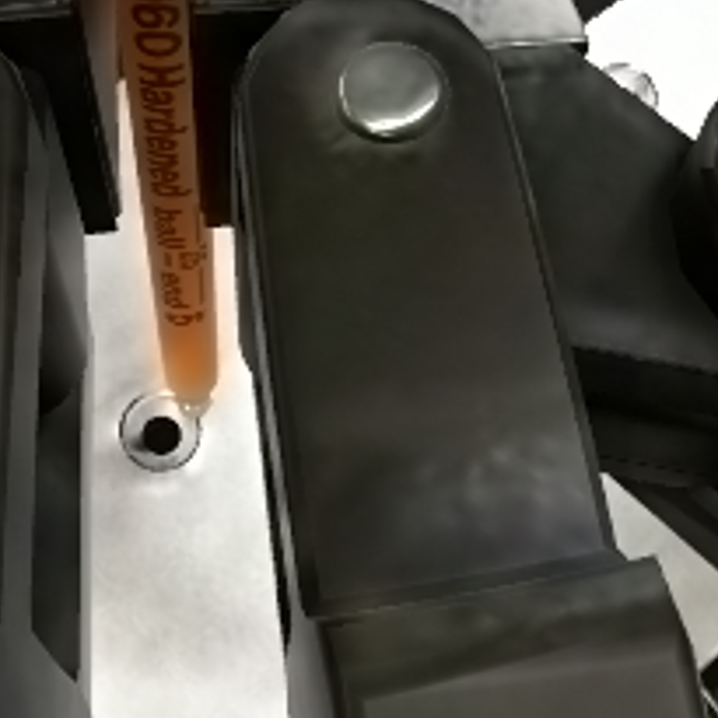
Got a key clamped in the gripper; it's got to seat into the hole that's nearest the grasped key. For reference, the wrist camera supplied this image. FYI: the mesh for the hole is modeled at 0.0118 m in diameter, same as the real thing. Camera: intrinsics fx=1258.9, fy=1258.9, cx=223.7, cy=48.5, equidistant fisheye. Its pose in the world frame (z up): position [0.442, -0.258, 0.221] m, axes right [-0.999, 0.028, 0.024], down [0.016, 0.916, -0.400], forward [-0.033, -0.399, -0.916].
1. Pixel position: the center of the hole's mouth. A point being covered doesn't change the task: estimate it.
(160, 431)
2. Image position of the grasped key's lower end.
(194, 405)
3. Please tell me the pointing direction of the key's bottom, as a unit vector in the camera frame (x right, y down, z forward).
[0.02, 0.63, 0.78]
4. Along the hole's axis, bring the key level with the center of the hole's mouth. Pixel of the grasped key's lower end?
(194, 418)
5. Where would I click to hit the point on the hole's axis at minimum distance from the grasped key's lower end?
(157, 419)
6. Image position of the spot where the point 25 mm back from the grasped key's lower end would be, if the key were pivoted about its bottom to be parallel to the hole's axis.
(194, 381)
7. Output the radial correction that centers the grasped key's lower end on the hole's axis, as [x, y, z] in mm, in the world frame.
[5.4, 1.9, 0.0]
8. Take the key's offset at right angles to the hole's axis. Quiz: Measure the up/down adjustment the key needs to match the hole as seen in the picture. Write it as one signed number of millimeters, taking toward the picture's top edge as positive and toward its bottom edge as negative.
-2 mm
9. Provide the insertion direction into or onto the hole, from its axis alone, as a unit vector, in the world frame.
[0.00, 0.00, -1.00]
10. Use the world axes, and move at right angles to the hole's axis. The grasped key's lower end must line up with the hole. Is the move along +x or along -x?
+x
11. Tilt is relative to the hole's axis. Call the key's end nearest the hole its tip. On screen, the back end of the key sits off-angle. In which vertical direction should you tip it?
Down
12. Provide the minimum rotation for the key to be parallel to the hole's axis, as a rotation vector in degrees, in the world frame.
[-16, -2, 0]
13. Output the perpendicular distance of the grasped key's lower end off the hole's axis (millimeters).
6
